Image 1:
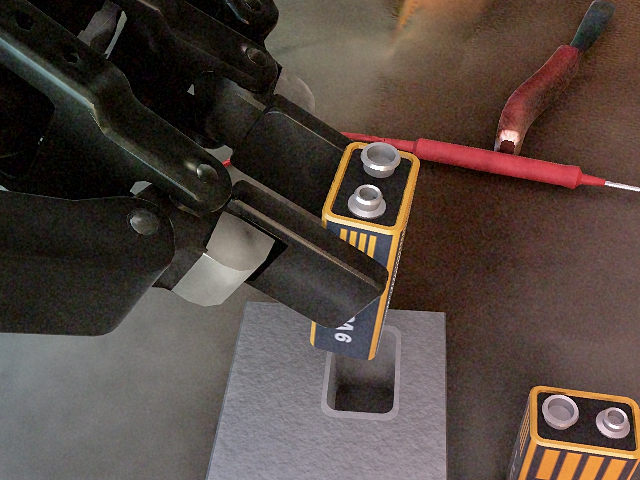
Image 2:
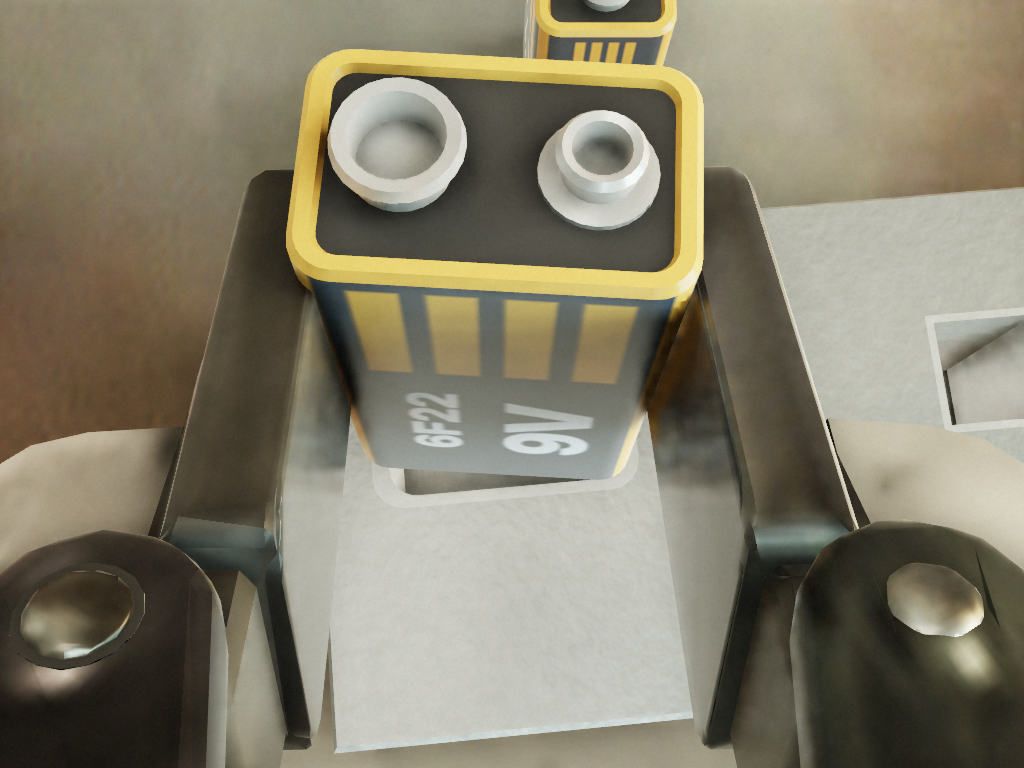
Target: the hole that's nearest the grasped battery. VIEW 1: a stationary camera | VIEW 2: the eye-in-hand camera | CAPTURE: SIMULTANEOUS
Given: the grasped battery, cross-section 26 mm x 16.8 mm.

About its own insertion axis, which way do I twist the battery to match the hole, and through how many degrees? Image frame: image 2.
Counterclockwise, through 9 degrees.
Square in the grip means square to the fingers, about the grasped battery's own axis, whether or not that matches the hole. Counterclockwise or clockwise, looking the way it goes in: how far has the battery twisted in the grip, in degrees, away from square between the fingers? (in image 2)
clockwise, 4 degrees
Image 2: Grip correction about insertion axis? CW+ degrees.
-4°
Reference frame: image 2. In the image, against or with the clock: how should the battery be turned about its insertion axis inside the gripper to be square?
against the clock
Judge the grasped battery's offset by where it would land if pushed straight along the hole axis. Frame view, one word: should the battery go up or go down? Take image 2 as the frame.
up
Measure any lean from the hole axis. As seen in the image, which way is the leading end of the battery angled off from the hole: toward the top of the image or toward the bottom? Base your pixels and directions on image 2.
bottom
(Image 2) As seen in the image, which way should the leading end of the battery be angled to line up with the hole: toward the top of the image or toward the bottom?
top
